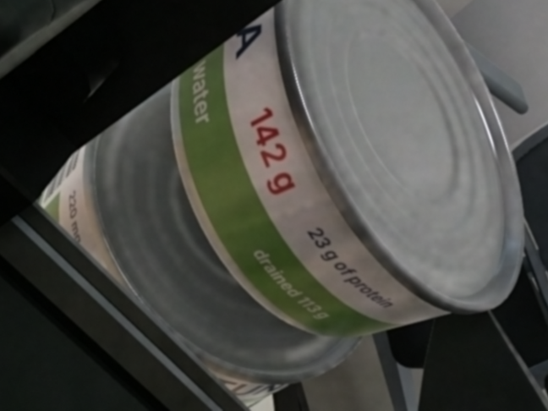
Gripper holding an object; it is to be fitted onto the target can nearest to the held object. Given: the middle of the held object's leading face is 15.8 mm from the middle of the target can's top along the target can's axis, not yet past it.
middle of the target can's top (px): (255, 199)
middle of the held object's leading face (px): (302, 160)
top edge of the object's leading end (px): (220, 13)
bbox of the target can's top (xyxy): [88, 60, 380, 379]
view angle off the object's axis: 54 deg
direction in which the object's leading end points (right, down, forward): [-0.76, 0.40, 0.51]
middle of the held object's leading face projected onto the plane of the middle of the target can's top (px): (263, 191)
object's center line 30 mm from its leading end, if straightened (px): (389, 90)

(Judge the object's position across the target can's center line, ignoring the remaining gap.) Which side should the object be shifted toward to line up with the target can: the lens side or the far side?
the lens side

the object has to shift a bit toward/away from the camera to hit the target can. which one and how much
toward, 4.4 mm

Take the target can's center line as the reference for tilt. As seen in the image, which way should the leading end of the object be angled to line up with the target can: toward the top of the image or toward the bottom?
bottom

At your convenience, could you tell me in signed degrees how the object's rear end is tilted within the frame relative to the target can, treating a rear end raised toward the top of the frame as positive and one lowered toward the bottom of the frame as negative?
-11°

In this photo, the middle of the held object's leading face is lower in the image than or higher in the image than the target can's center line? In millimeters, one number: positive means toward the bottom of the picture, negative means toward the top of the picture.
-0.2
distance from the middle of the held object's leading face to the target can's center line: 4.4 mm
